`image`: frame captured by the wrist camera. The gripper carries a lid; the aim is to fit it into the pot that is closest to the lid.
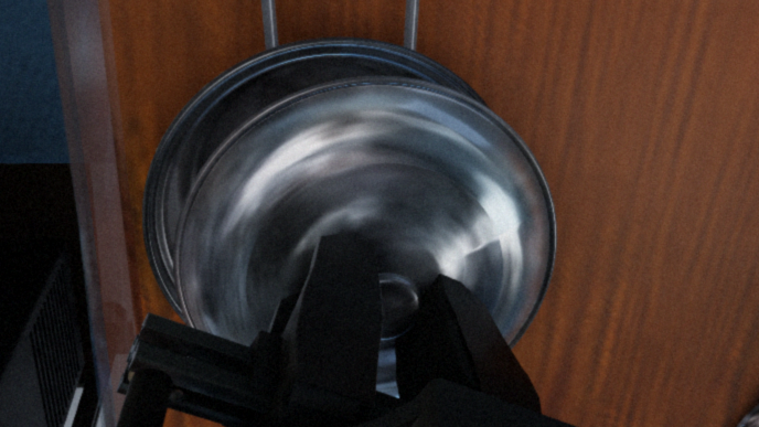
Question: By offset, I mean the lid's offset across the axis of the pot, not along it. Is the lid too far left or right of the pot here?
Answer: right
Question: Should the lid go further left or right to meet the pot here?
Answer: left
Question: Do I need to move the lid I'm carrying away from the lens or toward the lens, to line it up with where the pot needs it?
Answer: I need to move it toward the lens.
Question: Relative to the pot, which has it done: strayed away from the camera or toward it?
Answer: away
